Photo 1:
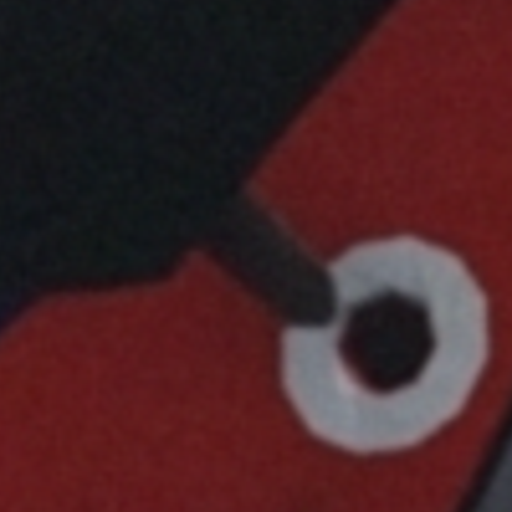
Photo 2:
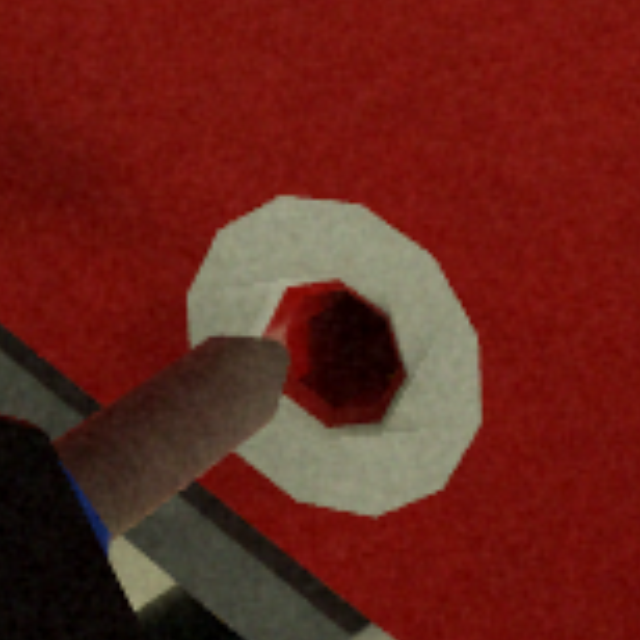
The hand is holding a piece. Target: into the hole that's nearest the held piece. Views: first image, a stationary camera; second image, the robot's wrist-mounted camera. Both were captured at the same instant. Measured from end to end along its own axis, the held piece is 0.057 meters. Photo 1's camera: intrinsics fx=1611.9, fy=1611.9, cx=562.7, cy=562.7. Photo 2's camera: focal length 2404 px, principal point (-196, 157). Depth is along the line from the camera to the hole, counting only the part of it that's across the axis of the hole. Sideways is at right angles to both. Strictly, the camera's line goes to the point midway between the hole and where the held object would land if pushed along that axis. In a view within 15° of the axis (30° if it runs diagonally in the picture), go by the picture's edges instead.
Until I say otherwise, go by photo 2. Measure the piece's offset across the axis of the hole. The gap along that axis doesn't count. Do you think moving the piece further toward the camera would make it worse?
Yes
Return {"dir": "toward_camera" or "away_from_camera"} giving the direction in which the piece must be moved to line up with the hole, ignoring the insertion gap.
{"dir": "away_from_camera"}
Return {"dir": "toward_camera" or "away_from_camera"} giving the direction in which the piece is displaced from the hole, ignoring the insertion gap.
{"dir": "toward_camera"}
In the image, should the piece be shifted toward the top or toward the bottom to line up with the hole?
Toward the bottom
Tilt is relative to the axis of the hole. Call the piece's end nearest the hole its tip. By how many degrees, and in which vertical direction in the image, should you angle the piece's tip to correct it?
3.3° down
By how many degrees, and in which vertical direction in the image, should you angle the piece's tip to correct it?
3.3° down
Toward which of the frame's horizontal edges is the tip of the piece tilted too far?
Toward the top edge
